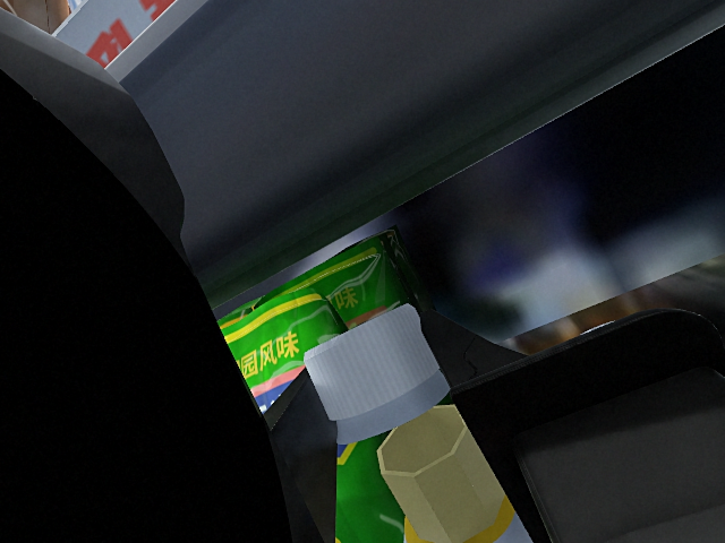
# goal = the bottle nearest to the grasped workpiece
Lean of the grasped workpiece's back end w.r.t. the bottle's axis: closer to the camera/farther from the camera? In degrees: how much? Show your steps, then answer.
Bottom at [395, 409]
20 mm back along its center line: [365, 347]
If it were straight, that would be at [362, 352]
The difference has a component of 4.2 px farther from the camera
At about 0.92 px/mm, that's 4.2 / 0.92 = 4.6 mm
Its back end leans asin(4.6 / 20) = 13° that way, so its bottom points closer to the camera
=> Farther, 13 degrees
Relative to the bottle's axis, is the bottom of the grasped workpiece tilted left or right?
Left
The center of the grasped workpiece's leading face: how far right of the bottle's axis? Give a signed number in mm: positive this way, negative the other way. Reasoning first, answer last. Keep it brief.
Bottom at [395, 409], bottle at [421, 437]
Gap along the axis ≈ 11.2 mm
Pushed straight on, it lands at [413, 441]
Its miss has a component of 8.9 px left
Scale that way ≈ 3.39 px/mm
Offset = 8.9 / 3.39 = 2.6 mm
=> -2.6
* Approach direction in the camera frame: [0.49, 0.87, 0.10]
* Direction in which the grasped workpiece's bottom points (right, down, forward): [0.43, 0.89, -0.14]
